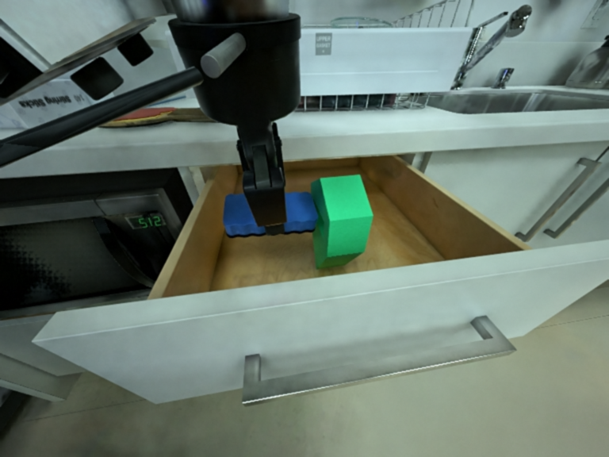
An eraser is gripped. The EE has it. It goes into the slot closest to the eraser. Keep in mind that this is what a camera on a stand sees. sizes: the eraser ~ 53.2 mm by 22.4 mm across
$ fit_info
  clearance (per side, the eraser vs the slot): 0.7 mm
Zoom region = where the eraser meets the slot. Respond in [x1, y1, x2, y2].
[210, 160, 350, 300]
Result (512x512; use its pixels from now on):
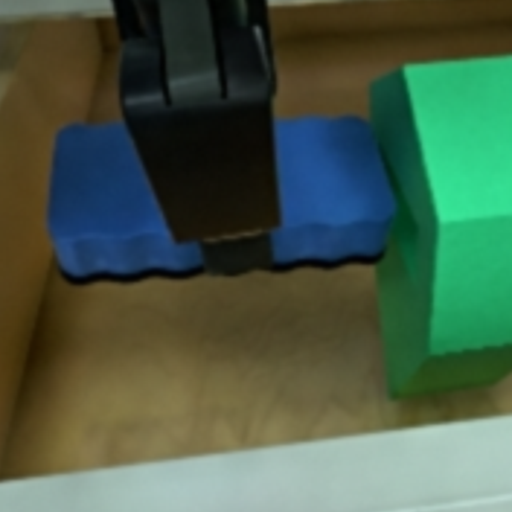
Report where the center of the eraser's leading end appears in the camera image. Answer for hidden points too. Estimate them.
(379, 186)
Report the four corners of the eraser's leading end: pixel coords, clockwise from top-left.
(370, 119), (400, 211), (388, 256), (362, 165)
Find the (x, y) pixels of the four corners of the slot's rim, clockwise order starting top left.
(378, 139), (418, 227), (414, 286), (377, 194)
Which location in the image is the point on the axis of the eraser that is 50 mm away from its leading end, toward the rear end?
(235, 194)
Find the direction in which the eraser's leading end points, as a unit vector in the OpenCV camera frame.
[0.98, -0.07, 0.21]
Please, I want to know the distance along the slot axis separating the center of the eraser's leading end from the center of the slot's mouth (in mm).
3 mm
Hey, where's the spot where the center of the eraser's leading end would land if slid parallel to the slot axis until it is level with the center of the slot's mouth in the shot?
(389, 185)
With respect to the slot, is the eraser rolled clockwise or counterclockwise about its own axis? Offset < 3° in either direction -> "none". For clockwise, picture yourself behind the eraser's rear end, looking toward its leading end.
clockwise
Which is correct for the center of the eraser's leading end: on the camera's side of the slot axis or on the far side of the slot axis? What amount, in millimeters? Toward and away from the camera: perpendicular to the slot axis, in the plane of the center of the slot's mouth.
Can't tell exactly from this view: probably between 3 mm to the camera's side and 17 mm to the far side. A closer look or another angle would help.
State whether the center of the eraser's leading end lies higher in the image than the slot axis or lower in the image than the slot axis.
higher
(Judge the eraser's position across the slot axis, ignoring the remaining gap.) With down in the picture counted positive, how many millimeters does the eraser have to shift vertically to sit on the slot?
8 mm
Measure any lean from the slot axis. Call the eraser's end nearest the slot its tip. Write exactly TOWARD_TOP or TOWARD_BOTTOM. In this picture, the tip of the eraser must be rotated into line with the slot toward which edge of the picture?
TOWARD_TOP
